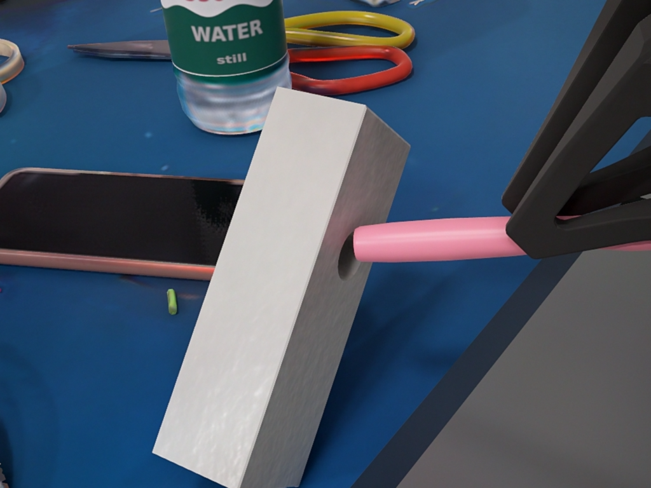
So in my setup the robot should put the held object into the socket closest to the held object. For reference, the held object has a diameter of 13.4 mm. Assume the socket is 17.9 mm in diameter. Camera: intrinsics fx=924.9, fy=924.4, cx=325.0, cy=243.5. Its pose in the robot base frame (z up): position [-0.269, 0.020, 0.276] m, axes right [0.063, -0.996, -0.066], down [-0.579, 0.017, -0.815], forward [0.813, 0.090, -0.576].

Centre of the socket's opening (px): [351, 255]
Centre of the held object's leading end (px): [356, 244]
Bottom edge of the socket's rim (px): [343, 281]
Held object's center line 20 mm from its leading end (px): [416, 241]
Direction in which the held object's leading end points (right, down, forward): [-0.97, 0.05, 0.24]
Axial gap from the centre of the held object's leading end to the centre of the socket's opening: 4.0 mm
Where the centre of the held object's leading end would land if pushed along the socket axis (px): [346, 241]
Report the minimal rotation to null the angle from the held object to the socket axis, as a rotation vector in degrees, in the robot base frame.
[6, -3, -21]
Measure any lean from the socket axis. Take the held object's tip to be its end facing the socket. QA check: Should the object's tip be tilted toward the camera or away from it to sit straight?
The tip should be tilted 12° away from the camera.
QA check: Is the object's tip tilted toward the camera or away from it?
The tip is tilted 12° toward the camera.
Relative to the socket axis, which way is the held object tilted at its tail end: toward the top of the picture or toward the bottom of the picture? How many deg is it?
Up, 19°
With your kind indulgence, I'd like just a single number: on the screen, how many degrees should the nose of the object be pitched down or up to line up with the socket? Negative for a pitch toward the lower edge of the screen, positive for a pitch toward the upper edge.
+19°
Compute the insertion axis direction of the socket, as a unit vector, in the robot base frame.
[0.46, 0.89, 0.00]
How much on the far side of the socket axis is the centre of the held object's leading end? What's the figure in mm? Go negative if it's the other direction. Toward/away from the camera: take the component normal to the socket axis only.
-6.9
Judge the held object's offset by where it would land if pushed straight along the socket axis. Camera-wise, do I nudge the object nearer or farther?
farther
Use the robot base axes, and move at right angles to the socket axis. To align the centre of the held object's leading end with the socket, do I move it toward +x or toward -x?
+x
